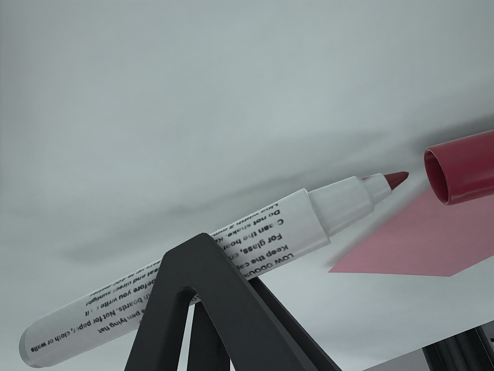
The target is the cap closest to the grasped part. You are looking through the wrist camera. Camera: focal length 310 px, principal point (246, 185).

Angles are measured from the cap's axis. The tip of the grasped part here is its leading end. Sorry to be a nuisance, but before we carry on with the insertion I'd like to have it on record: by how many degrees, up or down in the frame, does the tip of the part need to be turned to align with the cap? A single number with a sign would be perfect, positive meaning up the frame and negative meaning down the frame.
-10°
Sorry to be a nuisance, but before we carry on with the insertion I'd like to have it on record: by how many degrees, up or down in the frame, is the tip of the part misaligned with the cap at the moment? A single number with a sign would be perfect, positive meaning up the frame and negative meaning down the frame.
+10°
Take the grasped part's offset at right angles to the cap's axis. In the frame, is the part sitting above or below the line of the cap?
Above
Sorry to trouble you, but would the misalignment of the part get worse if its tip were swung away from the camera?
Yes
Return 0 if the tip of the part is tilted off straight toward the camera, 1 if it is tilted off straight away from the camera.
1
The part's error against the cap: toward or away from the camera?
Toward
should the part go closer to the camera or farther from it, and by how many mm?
farther from the camera, 3.1 mm
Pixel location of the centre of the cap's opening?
(435, 176)
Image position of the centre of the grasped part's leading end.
(409, 172)
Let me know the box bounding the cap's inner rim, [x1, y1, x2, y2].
[424, 151, 448, 202]
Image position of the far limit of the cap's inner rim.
(428, 178)
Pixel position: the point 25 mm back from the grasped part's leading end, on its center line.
(318, 215)
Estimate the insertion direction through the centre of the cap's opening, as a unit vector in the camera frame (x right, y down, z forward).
[0.92, -0.28, -0.28]
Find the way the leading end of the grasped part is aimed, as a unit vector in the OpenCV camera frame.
[0.87, -0.45, -0.21]
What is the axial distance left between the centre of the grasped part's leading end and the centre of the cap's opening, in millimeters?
6.1
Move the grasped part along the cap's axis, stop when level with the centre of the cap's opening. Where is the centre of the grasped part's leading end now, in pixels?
(435, 165)
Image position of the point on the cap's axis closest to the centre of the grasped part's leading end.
(410, 183)
